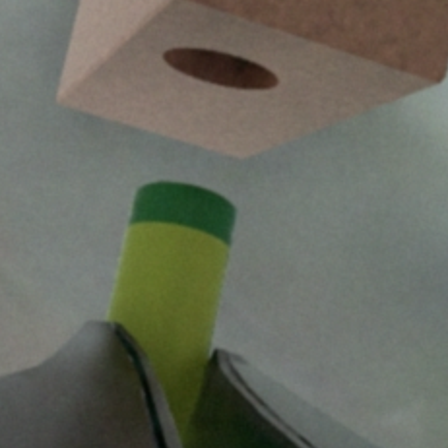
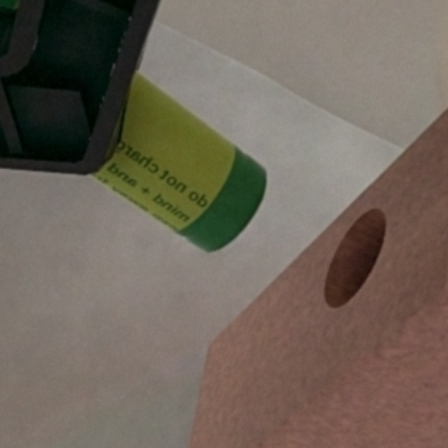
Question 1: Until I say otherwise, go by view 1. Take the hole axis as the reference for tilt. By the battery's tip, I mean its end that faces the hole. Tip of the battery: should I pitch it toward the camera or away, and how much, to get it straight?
Toward, 10°
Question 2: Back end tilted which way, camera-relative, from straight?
Toward the camera.
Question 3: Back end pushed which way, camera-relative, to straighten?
Away from the camera.
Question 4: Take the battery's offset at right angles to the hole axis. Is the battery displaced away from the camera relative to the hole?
Yes
